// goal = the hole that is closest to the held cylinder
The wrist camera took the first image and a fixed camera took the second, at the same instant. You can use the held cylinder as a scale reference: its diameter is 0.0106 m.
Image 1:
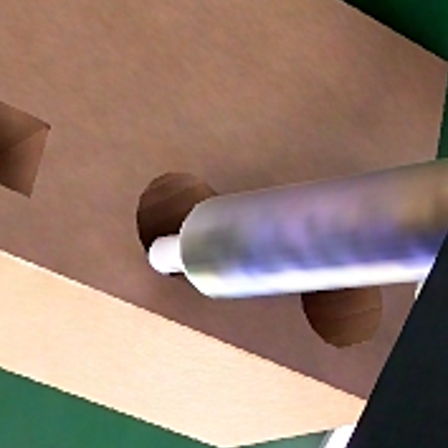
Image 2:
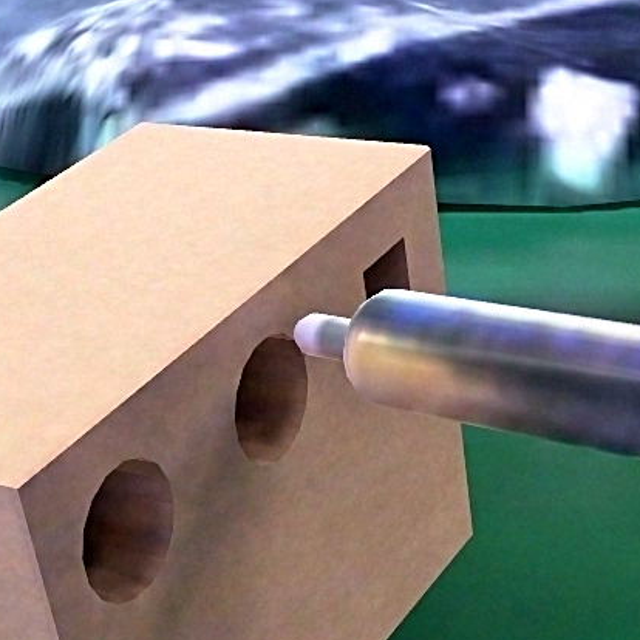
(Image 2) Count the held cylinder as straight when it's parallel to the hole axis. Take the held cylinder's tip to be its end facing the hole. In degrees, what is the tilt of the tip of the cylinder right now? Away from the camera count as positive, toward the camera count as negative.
+10°

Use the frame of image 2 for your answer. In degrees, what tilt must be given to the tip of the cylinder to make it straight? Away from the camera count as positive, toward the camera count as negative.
-10°

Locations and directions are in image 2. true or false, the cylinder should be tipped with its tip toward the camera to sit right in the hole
true

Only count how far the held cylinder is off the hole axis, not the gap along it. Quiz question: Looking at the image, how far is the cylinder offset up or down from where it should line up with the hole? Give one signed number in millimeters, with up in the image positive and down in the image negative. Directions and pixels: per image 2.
+7 mm

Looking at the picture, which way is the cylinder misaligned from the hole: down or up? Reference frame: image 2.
Up
